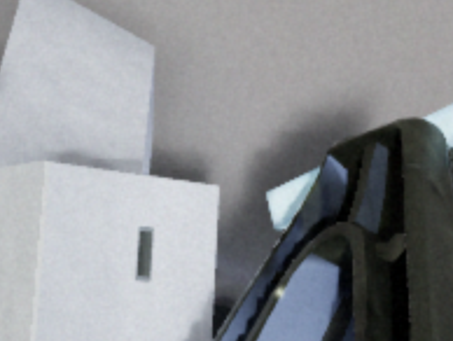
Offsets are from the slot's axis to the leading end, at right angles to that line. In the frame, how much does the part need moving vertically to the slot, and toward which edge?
4 mm, toward the bottom edge
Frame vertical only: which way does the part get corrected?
Toward the bottom
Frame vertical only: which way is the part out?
Toward the top
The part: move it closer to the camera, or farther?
Closer
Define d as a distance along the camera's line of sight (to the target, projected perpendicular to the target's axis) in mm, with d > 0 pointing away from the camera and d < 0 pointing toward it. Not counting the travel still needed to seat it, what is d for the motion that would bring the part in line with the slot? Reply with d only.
-8
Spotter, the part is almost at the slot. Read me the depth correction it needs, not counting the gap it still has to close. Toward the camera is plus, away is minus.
+8 mm
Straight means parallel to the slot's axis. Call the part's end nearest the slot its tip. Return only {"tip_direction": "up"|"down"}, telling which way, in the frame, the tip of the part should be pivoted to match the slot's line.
{"tip_direction": "up"}
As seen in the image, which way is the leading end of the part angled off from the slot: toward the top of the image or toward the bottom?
bottom
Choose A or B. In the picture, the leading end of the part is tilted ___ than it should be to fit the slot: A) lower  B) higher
A
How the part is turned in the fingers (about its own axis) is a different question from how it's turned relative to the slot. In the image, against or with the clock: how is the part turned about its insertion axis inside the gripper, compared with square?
against the clock
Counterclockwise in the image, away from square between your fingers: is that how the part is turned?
Yes
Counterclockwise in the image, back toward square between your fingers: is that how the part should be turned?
No
